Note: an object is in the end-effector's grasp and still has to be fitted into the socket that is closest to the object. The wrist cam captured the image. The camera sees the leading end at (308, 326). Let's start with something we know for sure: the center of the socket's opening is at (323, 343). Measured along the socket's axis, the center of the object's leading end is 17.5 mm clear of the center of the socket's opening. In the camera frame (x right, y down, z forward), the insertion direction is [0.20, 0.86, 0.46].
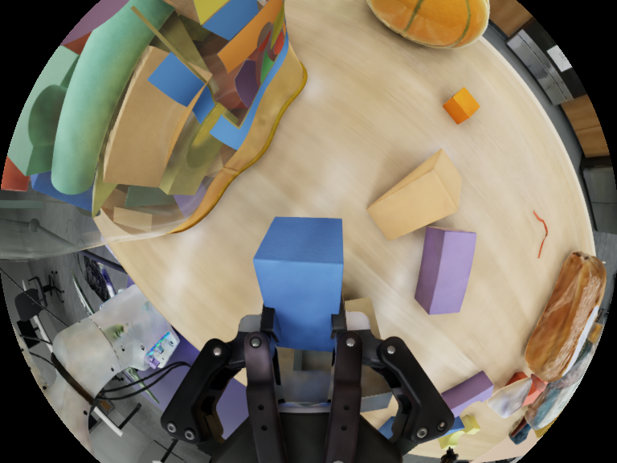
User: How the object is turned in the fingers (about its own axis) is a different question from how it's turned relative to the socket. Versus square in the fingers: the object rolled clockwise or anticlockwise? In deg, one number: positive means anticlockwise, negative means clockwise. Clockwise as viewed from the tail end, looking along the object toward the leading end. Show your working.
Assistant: Across its leading end, its midline runs from (282, 324) to (334, 328)
Square in the fingers, that would run from (281, 326) to (334, 325)
So it's rolled about 7° clockwise
Answer: -7
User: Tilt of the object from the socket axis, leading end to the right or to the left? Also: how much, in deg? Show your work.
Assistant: Leading end at (308, 326)
50 mm back along its center line: (304, 275)
If it were straight, that would be at (289, 272)
The difference has a component of 13.8 px to the right
At about 1.85 px/mm, that's 13.8 / 1.85 = 7.5 mm
Its tail end leans asin(7.5 / 50) = 9° that way, so its leading end points to the left
Answer: 9° left
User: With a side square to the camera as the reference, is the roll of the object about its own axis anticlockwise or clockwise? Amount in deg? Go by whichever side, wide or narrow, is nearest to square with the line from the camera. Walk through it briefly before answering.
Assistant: Across its leading end, its midline runs from (282, 324) to (334, 328)
Square to the camera, that would run from (281, 327) to (334, 324)
So it's rolled about 10° clockwise
Answer: 10° clockwise
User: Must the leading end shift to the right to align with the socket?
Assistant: yes
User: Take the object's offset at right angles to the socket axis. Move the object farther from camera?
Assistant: No
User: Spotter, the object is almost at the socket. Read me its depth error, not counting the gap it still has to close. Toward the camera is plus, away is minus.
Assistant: -6.1 mm
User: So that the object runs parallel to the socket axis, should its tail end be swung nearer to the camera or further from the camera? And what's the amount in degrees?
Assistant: 6° further
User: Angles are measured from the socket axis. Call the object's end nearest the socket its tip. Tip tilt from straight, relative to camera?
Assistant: 6° away from the camera.
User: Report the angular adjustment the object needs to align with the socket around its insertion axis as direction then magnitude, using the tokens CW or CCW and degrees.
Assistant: CCW 6
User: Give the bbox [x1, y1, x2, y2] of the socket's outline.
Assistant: [292, 316, 355, 371]
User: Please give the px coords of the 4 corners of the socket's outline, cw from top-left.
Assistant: (296, 323), (348, 316), (355, 365), (292, 371)
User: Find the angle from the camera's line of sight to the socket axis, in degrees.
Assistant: 33
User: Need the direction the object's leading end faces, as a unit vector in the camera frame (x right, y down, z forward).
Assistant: [0.04, 0.85, 0.52]
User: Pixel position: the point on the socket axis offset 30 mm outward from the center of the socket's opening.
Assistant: (315, 319)
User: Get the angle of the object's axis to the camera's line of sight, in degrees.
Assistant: 33
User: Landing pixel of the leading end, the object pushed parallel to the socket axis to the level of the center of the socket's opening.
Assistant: (312, 339)
